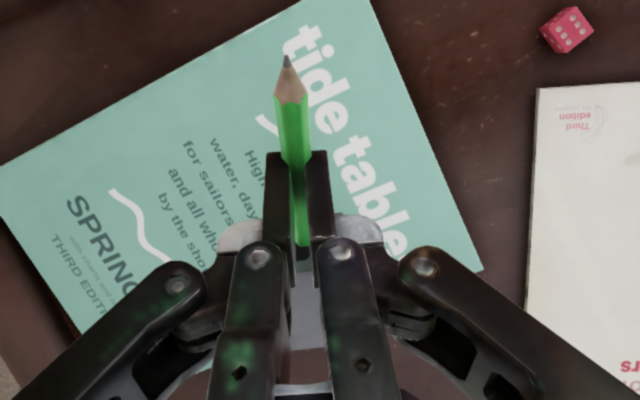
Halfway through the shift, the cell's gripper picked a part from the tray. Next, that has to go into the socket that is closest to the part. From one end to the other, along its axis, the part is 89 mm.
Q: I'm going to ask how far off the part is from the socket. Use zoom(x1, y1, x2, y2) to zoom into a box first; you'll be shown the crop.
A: zoom(240, 120, 400, 280)
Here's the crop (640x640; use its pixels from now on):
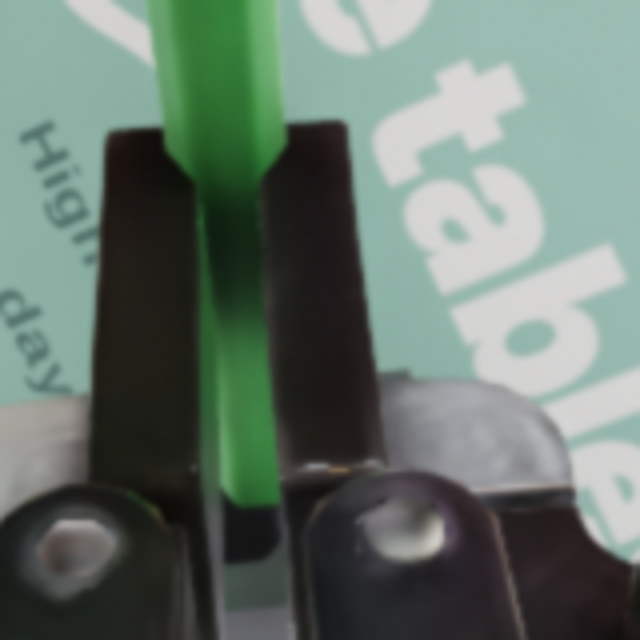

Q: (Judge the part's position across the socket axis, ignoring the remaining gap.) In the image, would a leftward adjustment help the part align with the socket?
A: Yes

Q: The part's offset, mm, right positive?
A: 3.5 mm

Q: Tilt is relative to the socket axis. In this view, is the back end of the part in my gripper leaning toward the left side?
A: No

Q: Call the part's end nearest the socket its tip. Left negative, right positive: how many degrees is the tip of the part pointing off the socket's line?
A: -2°

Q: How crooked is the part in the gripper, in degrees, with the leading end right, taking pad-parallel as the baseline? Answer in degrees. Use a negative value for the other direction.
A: 0

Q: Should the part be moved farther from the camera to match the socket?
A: No

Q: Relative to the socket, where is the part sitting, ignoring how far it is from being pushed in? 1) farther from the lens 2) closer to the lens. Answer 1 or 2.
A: 1

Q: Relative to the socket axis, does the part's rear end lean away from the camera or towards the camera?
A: Towards

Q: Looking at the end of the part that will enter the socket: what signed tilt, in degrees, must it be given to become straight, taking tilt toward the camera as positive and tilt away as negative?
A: 20°
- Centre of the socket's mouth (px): (233, 522)
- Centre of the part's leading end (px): (259, 470)
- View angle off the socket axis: 47°
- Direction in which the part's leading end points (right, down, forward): [0.02, 0.54, 0.84]
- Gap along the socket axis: 4.4 mm
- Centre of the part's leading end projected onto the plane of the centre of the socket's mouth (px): (265, 502)
